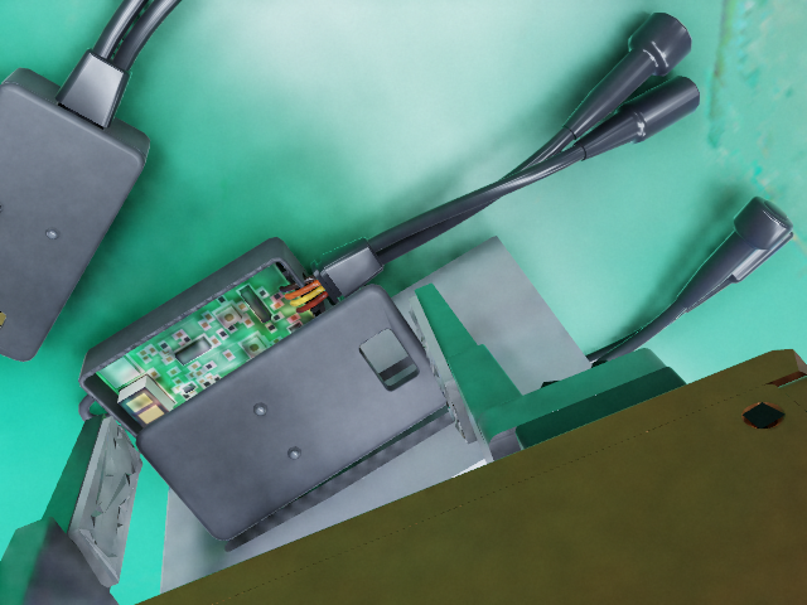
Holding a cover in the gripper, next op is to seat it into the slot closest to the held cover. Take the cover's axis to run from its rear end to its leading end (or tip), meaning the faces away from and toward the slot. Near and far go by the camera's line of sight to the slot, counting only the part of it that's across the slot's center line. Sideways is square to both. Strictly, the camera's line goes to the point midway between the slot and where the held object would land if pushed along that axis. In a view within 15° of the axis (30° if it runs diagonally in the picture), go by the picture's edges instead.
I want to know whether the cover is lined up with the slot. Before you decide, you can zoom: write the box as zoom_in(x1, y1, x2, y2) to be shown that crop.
zoom_in(170, 175, 600, 605)
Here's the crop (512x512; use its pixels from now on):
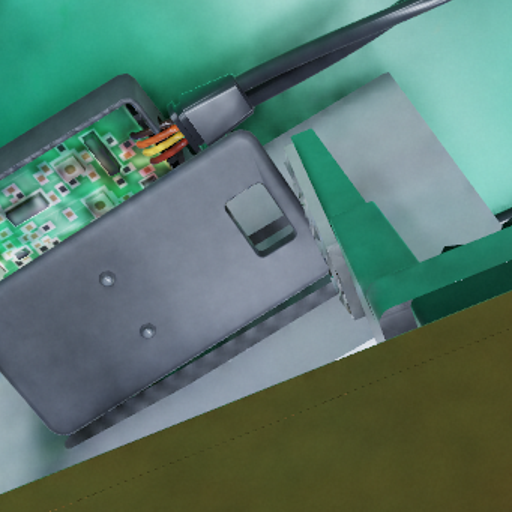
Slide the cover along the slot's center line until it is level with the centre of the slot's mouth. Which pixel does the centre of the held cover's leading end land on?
(206, 362)
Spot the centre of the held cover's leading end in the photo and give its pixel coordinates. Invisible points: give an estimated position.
(199, 354)
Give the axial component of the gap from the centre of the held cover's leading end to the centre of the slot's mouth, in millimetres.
3 mm
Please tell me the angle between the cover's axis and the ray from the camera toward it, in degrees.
65.4 degrees
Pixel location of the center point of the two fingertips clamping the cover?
(122, 245)
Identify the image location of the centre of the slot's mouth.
(207, 363)
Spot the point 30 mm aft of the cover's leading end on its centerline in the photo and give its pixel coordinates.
(112, 240)
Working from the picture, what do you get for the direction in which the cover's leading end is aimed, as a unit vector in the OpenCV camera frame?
[0.53, 0.79, 0.30]
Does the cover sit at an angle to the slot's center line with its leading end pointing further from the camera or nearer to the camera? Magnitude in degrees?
Nearer, 13.3 degrees
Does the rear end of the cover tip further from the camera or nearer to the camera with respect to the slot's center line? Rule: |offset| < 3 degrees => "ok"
Further
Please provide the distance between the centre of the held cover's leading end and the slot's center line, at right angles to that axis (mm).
1 mm
